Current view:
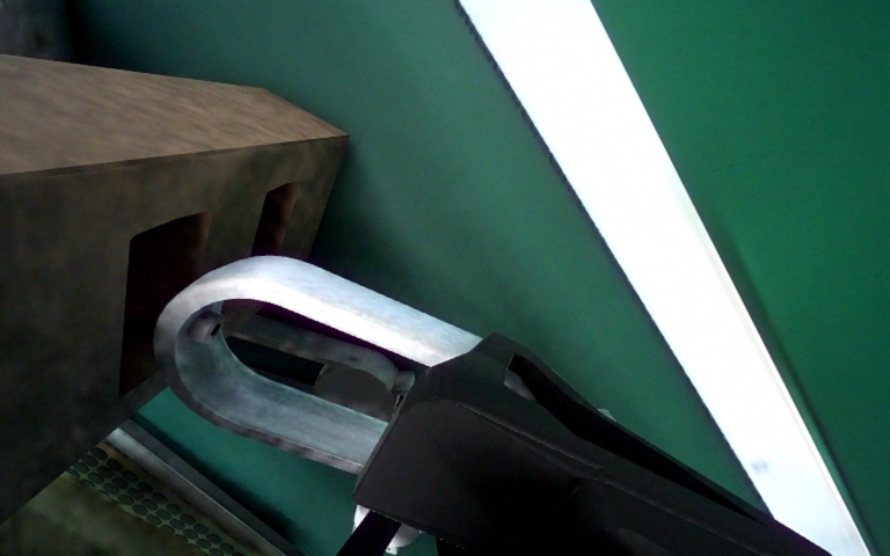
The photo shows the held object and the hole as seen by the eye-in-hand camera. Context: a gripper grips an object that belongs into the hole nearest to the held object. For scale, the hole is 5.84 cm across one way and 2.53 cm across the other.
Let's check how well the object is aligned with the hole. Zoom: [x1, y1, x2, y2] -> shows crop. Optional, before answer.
[50, 110, 490, 550]
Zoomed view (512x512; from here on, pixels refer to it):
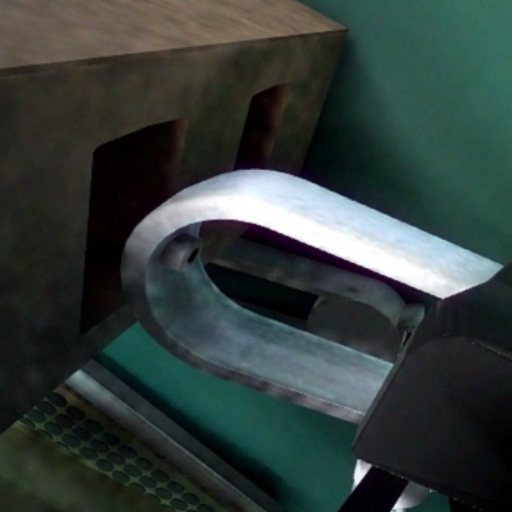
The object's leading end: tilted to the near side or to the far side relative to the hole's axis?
near side
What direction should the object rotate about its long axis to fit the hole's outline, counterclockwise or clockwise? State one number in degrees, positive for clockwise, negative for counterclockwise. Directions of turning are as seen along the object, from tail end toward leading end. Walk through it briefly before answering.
Across its leading end, its midline runs from (140, 260) to (154, 205)
Matched to the hole, that would run from (142, 258) to (151, 206)
So it's rolled about 6° clockwise
Answer: -6
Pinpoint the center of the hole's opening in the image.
(133, 227)
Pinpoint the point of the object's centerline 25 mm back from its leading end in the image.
(247, 272)
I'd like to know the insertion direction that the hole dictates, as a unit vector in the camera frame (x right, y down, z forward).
[-0.89, -0.45, -0.09]
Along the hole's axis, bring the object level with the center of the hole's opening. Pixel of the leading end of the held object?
(129, 225)
